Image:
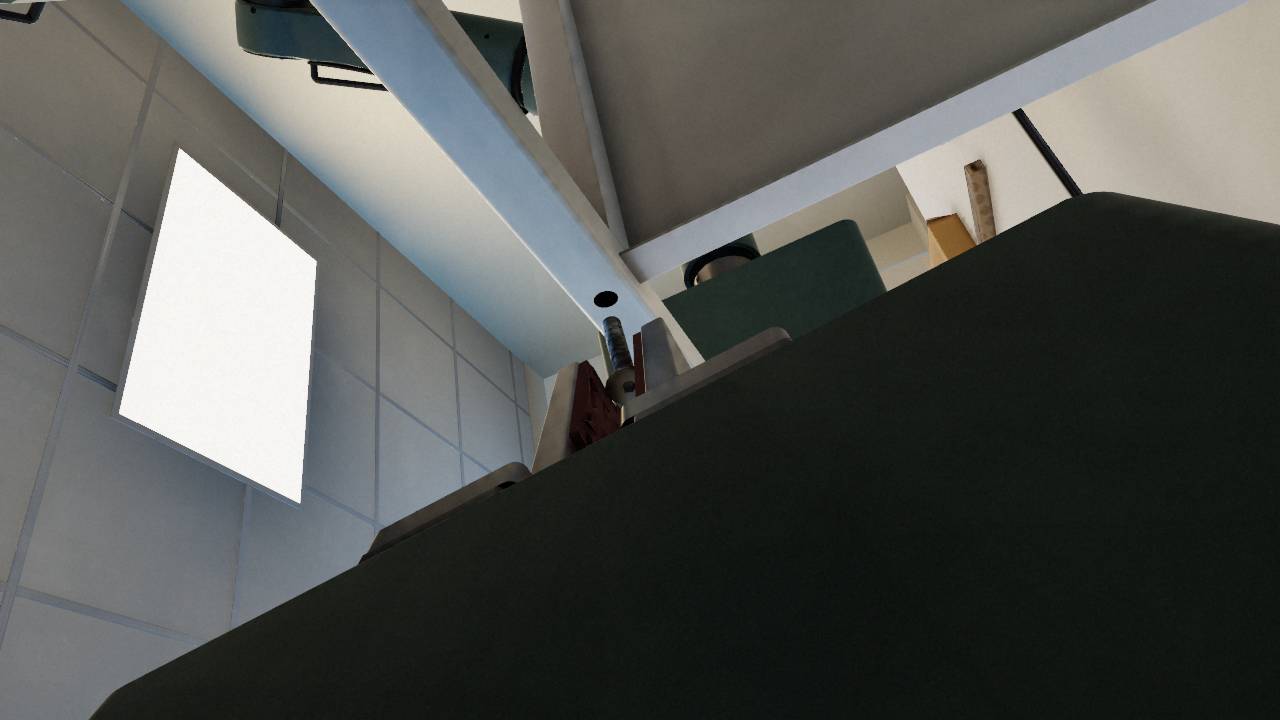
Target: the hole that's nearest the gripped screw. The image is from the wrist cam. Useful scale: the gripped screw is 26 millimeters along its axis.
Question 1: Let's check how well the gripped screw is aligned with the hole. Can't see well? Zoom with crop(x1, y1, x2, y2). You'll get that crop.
crop(510, 230, 770, 490)
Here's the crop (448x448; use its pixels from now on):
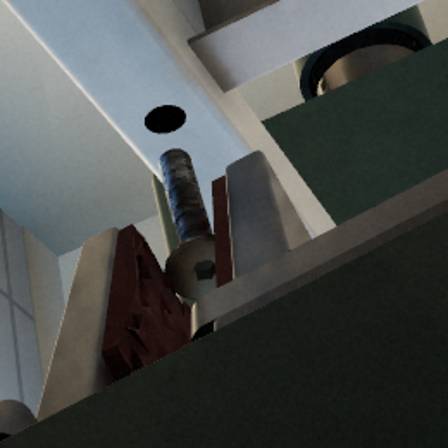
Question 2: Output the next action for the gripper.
Swing the gripped screw's back end 2 degrees to the left and 15 degrees away from the viewer, pivoting on its leading end. Shift the gripped screw 3.9 mm away from the viewer. Then slide it straight in.
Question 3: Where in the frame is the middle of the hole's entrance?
(165, 119)
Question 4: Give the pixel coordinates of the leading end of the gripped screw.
(173, 160)
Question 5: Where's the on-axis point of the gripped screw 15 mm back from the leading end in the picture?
(191, 221)
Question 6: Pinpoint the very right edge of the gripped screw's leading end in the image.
(190, 156)
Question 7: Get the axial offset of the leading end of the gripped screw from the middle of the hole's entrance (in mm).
11.4
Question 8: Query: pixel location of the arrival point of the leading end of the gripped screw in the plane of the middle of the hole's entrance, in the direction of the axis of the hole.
(161, 102)
